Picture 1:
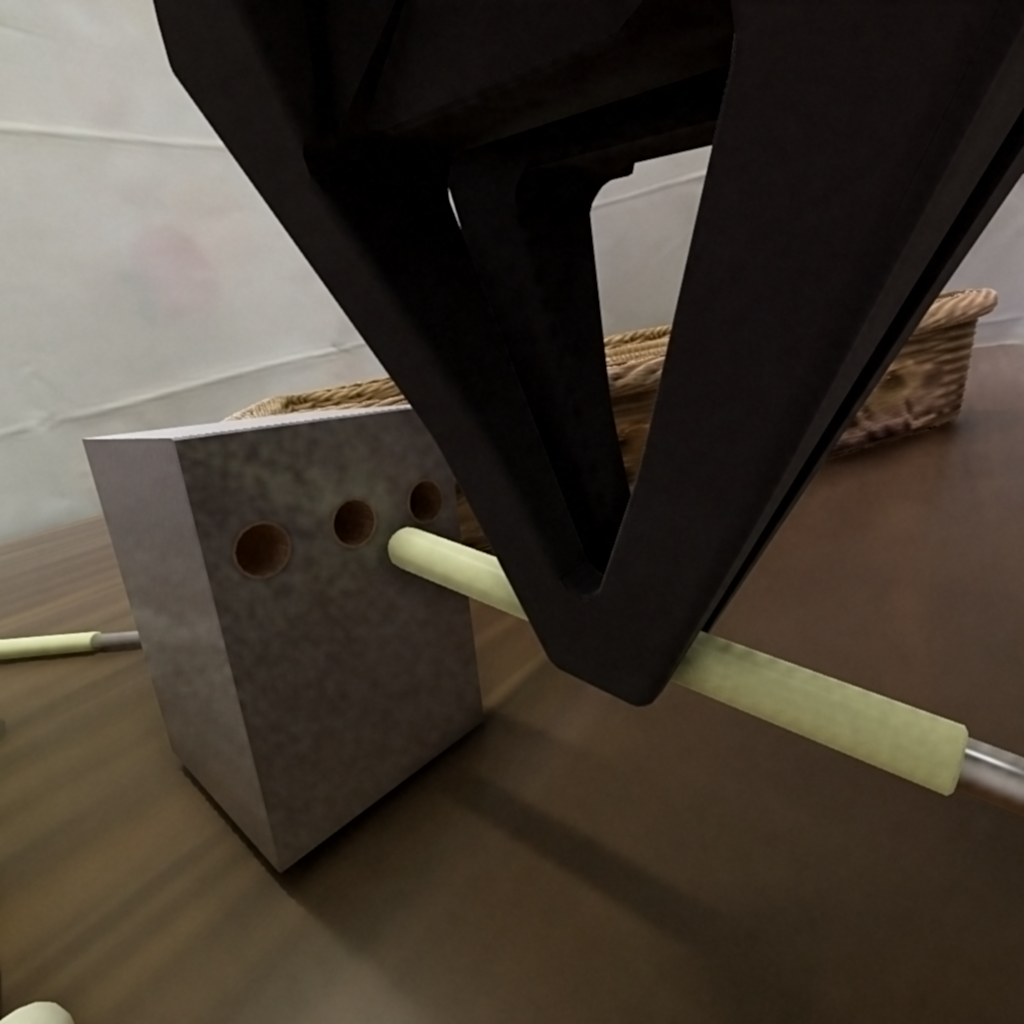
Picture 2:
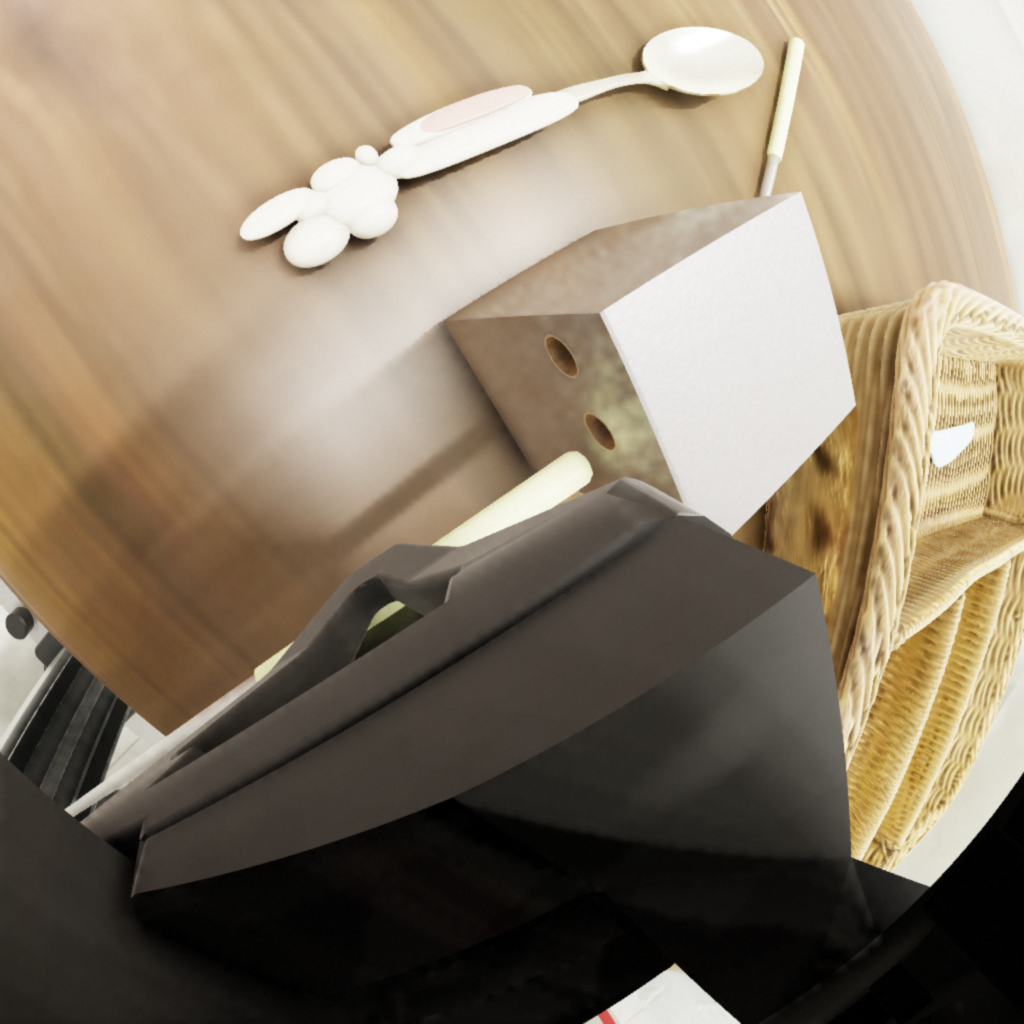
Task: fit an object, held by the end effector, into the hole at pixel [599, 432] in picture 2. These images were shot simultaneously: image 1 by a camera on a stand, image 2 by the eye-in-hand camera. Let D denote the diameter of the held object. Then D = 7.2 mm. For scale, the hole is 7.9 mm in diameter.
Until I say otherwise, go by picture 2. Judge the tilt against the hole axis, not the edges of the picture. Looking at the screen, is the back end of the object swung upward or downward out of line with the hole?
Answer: upward
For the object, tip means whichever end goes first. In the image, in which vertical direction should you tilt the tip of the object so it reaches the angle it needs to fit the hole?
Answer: Up
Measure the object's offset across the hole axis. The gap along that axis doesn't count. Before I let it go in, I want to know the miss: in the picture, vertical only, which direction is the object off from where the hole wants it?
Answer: Down
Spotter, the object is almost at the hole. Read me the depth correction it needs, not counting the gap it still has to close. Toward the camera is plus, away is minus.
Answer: +8.0 mm
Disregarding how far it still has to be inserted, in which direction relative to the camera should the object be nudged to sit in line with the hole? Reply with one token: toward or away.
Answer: toward
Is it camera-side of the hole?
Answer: No.
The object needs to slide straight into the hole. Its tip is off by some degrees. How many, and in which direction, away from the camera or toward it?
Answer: 5 degrees, toward the camera.
